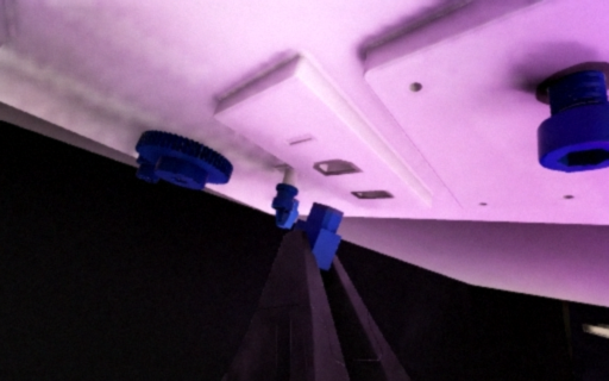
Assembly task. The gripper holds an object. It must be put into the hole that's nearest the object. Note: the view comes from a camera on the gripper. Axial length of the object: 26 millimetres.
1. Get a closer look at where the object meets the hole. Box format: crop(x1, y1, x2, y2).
crop(250, 120, 400, 270)
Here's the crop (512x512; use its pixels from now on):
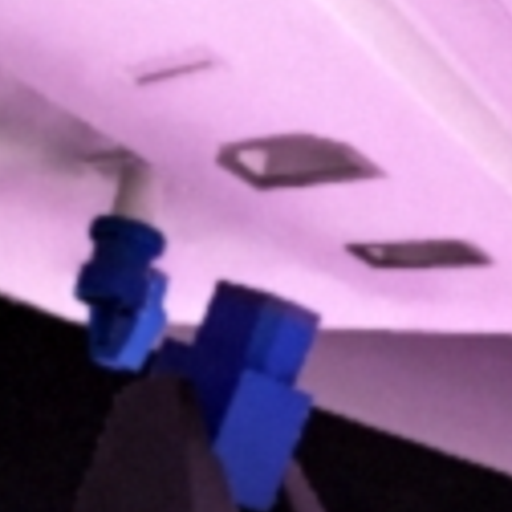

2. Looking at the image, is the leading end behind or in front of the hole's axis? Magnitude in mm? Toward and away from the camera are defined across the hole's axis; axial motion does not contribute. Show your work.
Leading end at (264,295), hole at (290,162)
Gap along the axis ≈ 19.5 mm
Pushed straight in, it lands at (291,167)
Its miss has a component of 5.0 px away from the viewer
Scale that way ≈ 2.76 px/mm
Offset = 5.0 / 2.76 = 1.8 mm
Final answer: Behind, 1.8 mm

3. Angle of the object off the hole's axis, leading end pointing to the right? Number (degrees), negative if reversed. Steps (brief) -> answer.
Leading end at (264,295)
10 mm back along its center line: (237,362)
If it were straight, that would be at (249,365)
The difference has a component of 13.1 px to the left
At about 7.39 px/mm, that's 13.1 / 7.39 = 1.8 mm
Its back end leans asin(1.8 / 10) = 10° that way, so its leading end points to the right
Final answer: +10

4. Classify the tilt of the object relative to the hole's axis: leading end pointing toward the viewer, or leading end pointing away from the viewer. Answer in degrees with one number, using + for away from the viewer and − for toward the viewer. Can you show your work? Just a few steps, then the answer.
If it were straight, the object would be seen about 75° from end-on
It's seen about 85° from end-on
Its back end leans 85 - 75 = 10° away from the viewer, so its leading end points toward the viewer
Final answer: -10
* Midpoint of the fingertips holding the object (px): (202,394)
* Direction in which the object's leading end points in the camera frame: [0.39, -0.92, 0.11]
